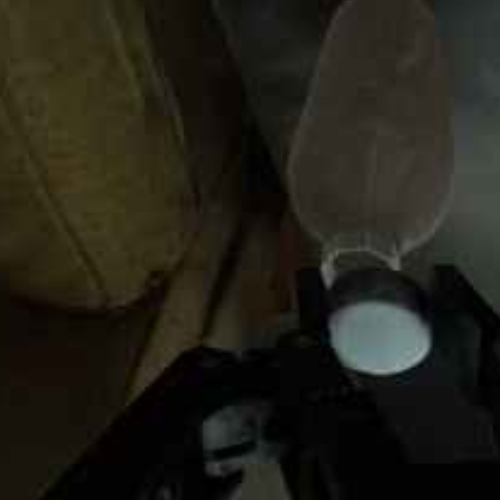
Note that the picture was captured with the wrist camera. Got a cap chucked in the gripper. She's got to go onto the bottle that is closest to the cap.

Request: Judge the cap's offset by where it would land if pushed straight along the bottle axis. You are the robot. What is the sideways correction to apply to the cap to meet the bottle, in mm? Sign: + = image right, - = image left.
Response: -5.4 mm
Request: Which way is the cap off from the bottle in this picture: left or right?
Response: right
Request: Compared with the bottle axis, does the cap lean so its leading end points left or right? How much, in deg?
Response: 0 deg
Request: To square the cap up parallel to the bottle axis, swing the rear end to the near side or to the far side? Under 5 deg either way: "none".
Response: none
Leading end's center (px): (376, 304)
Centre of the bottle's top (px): (360, 276)
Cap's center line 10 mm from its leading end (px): (375, 331)
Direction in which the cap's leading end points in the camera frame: [0.17, -0.51, 0.85]
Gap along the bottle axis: 11.6 mm
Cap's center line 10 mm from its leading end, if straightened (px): (375, 332)
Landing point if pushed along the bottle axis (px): (377, 276)
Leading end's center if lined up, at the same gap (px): (357, 304)
